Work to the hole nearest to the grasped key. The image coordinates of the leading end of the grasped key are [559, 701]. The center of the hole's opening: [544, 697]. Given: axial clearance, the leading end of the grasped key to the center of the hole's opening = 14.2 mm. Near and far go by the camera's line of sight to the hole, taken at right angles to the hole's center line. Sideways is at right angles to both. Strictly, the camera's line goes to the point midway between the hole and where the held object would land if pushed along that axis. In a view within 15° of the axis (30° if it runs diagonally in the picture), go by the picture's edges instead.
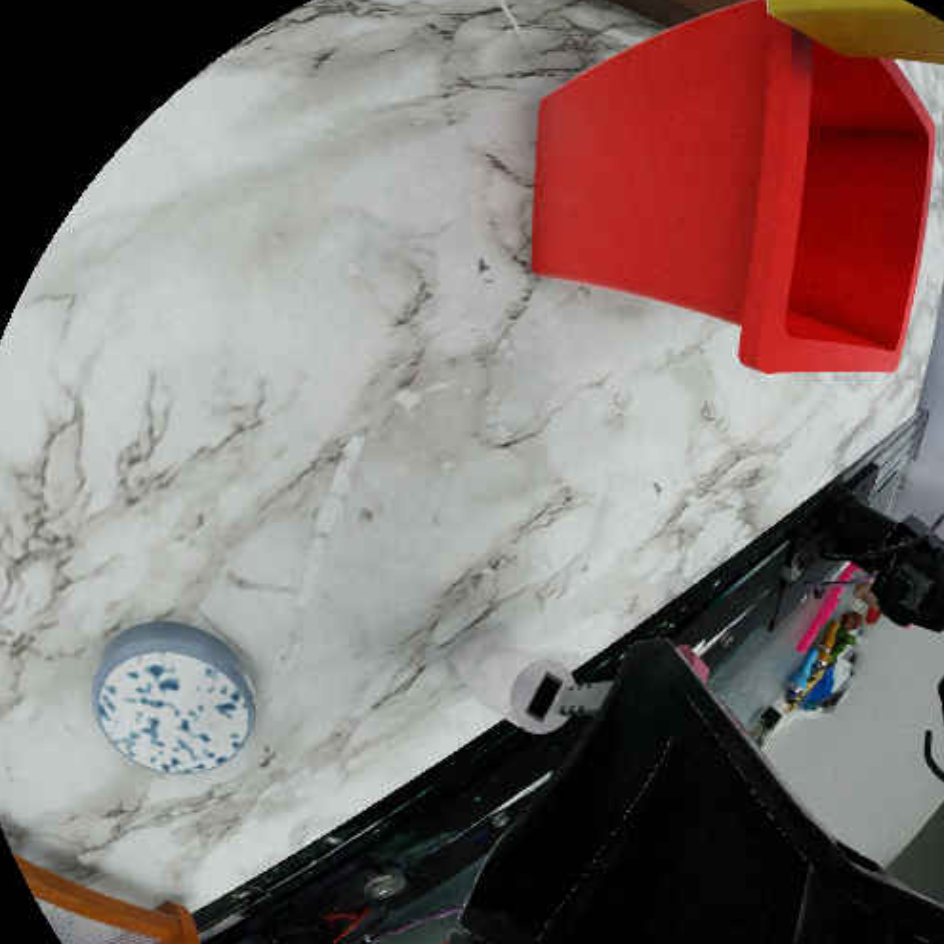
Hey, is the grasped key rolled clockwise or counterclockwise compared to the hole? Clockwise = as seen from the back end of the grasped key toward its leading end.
Clockwise
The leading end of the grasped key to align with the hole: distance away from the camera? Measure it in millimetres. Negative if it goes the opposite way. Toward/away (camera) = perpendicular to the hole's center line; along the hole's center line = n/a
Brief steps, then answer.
Leading end at [559, 701], hole at [544, 697]
Gap along the axis ≈ 14.2 mm
Pushed straight in, it lands at [538, 693]
Its miss has a component of 7.3 px toward the camera
Scale that way ≈ 2.43 px/mm
Offset = 7.3 / 2.43 = 3.0 mm
Answer: 3.0
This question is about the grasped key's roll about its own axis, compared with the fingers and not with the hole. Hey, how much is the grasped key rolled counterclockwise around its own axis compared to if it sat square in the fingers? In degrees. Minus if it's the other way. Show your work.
Across its leading end, its midline runs from [554, 713] to [563, 690]
Square in the fingers, that would run from [554, 713] to [563, 689]
So it's rolled about 1° clockwise
Answer: -1
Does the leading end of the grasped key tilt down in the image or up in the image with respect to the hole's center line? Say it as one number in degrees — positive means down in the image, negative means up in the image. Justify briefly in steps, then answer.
Leading end at [559, 701]
10 mm back along its center line: [580, 699]
If it were straight, that would be at [575, 708]
The difference has a component of 9.6 px up in the image
At about 3.22 px/mm, that's 9.6 / 3.22 = 3.0 mm
Its back end leans asin(3.0 / 10) = 17° that way, so its leading end points down in the image
Answer: 17
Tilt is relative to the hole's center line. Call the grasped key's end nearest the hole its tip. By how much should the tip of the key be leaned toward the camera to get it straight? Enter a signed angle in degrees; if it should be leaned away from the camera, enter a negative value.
-6°
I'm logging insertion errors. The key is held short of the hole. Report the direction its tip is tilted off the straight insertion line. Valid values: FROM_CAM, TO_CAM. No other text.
TO_CAM
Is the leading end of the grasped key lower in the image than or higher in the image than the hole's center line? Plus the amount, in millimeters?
Higher, 0.4 mm
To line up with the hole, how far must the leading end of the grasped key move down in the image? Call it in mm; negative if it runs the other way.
0.4
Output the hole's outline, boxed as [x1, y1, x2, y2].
[527, 675, 560, 718]
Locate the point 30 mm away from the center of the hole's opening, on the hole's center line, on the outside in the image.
[593, 716]
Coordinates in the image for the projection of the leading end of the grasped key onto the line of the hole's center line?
[565, 705]
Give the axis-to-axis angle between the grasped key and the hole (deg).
18°
